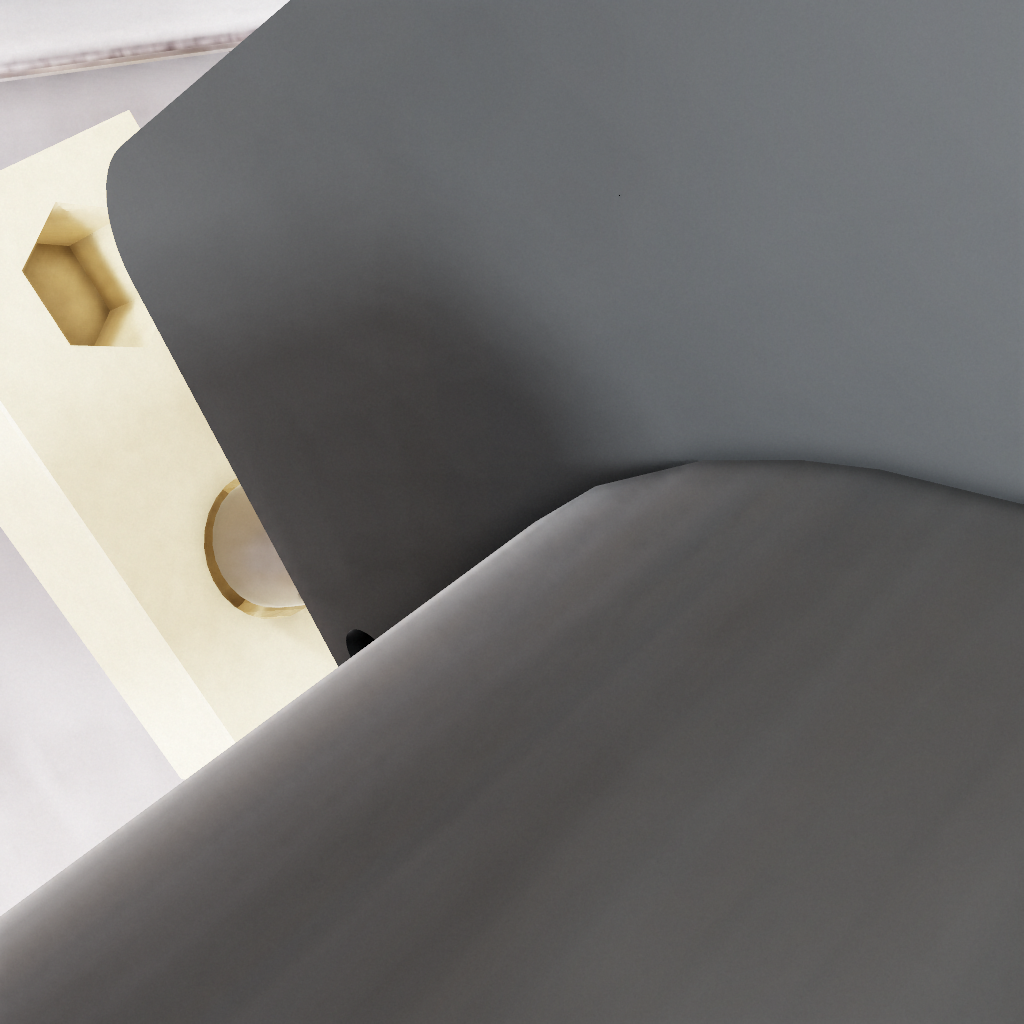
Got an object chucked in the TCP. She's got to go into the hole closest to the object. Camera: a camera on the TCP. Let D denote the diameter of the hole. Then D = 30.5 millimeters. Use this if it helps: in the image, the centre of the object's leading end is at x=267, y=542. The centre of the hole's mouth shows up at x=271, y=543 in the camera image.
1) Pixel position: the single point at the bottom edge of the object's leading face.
x=277, y=607
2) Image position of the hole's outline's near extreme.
x=204, y=552
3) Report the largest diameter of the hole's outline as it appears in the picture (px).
150
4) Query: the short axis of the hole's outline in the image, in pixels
128
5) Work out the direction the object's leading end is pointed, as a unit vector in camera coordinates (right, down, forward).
[-0.67, 0.14, 0.73]
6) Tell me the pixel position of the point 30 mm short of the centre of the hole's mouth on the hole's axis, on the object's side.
x=360, y=532
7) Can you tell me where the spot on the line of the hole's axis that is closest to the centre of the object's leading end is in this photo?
x=275, y=543
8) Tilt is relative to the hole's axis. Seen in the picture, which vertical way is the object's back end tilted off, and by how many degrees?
Up, 3°
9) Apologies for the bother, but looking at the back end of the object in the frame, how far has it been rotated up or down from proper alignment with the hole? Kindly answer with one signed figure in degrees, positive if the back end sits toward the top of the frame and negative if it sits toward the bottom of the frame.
+3°
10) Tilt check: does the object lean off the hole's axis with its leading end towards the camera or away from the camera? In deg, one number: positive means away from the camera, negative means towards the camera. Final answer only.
1
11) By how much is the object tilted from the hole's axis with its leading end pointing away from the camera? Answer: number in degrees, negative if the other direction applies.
1
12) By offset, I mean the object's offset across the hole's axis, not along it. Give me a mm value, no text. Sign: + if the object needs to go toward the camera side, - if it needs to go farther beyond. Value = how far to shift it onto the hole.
-2
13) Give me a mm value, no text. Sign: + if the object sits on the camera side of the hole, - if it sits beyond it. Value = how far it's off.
2
